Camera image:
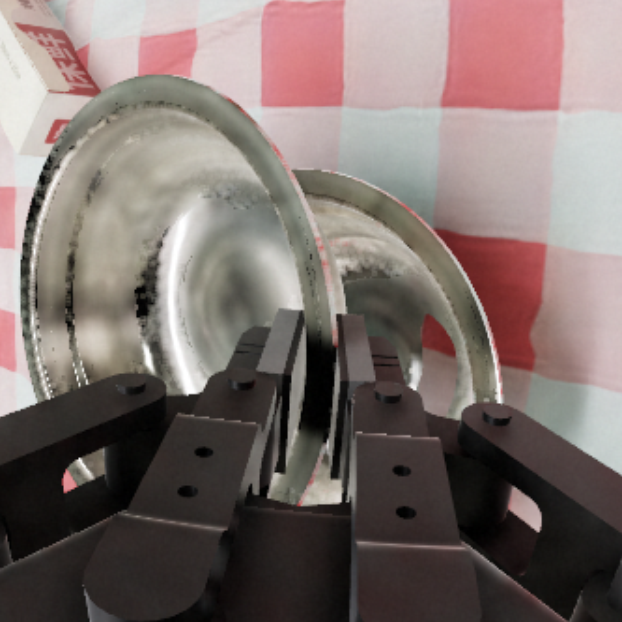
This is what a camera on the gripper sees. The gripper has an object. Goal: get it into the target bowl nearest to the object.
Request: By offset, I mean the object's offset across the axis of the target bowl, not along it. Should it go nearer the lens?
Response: Yes
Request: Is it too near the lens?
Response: No
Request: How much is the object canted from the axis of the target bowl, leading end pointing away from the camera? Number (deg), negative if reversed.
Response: -0.6
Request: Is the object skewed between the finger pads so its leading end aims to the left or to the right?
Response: right
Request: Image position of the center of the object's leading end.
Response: x=246, y=311
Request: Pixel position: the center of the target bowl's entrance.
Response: x=297, y=387
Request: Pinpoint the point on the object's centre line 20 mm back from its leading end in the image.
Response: x=198, y=317
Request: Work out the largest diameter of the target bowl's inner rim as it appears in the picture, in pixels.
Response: 385
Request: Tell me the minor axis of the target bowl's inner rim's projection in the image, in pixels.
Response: 298
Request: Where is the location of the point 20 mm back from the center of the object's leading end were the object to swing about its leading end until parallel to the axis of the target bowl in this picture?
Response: x=199, y=318
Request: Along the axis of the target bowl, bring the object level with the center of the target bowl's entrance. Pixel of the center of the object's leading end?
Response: x=254, y=309
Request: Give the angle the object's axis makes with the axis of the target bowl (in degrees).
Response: 1.2
